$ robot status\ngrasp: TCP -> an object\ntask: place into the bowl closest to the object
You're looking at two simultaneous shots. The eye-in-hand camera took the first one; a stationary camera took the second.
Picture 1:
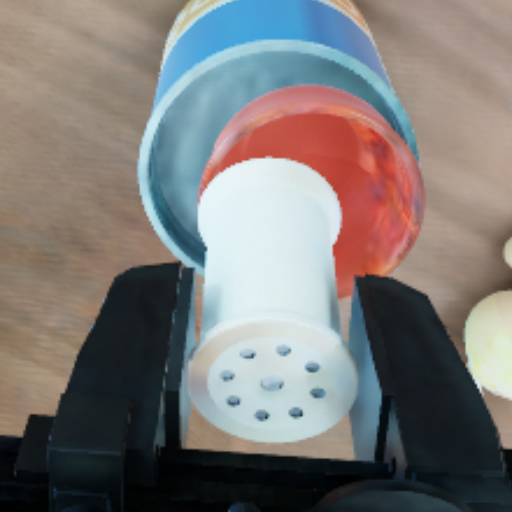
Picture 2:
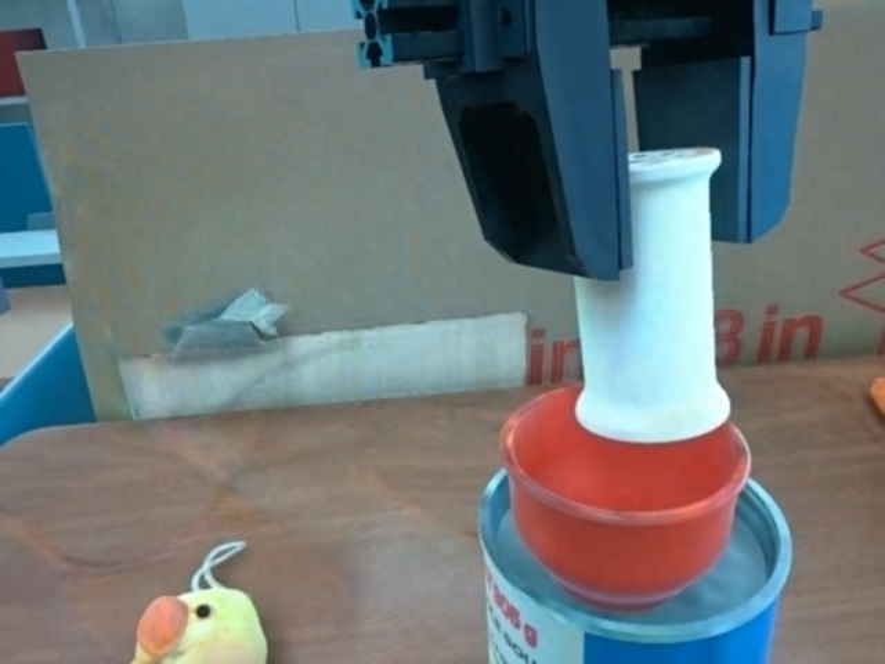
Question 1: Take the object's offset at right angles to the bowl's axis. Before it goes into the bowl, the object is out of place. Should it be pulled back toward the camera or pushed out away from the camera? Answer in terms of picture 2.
Pulled back

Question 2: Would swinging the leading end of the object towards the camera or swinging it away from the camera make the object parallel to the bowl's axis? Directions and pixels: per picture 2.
Away
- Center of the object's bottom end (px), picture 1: [268, 216]
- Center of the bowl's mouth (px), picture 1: [310, 208]
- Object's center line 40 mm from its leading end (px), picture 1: [270, 348]
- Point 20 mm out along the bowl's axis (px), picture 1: [316, 253]
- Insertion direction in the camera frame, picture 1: [0.11, -0.41, 0.91]
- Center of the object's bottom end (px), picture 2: [650, 410]
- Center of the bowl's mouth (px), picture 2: [620, 439]
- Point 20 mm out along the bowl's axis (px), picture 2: [624, 347]
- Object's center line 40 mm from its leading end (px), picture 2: [636, 209]
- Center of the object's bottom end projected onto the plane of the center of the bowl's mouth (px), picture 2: [650, 423]
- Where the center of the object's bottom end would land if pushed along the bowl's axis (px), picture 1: [268, 210]
